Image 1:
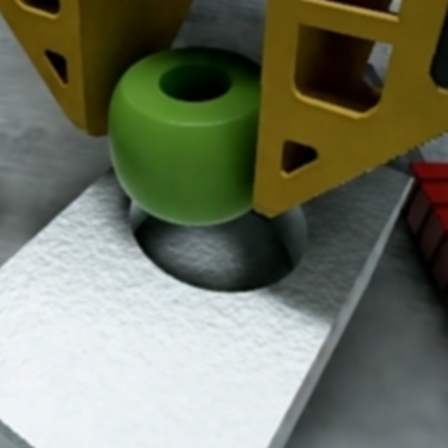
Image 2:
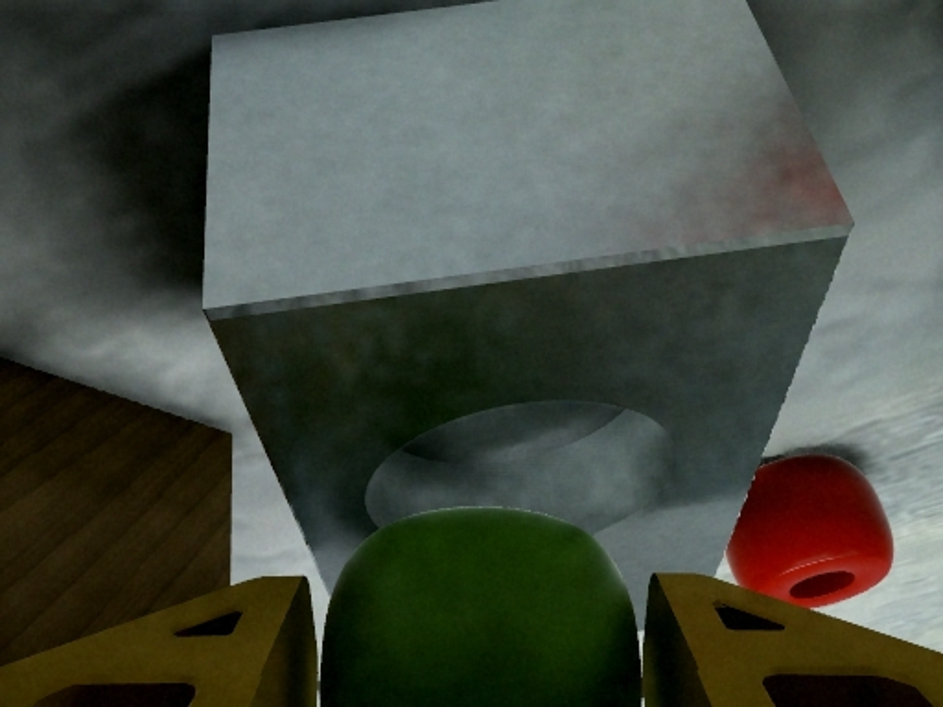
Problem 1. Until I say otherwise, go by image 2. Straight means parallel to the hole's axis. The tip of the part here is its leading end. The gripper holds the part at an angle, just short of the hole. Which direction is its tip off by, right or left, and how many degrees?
Right, 8 degrees
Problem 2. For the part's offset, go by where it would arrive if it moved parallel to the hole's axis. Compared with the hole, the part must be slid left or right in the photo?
Right
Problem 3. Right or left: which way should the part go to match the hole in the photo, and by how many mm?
Right, 5.2 mm
